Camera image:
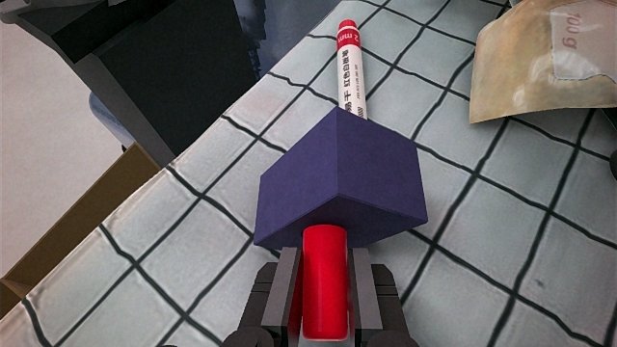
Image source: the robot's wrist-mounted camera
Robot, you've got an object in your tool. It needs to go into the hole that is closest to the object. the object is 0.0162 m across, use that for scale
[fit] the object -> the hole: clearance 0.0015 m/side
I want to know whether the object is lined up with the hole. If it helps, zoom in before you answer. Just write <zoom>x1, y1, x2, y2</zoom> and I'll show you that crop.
<zoom>200, 137, 410, 347</zoom>
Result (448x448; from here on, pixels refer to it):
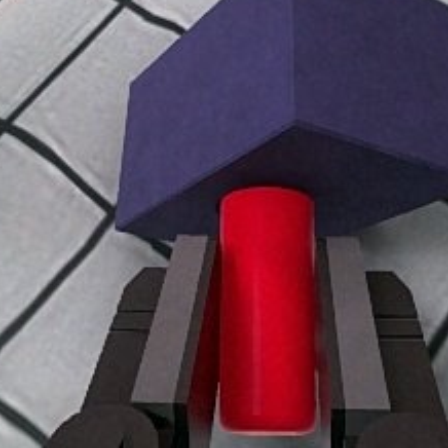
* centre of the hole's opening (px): (266, 209)
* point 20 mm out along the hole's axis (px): (265, 320)
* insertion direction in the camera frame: [0.03, -0.87, 0.49]
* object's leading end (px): (267, 203)
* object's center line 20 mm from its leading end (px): (267, 319)
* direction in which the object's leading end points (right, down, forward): [0.02, -0.87, 0.49]
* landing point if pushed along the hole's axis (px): (267, 196)
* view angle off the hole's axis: 71°
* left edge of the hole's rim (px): (214, 208)

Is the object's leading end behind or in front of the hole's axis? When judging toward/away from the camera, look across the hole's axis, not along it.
in front
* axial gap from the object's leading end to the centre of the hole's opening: 1.3 mm
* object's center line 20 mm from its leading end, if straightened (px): (266, 319)
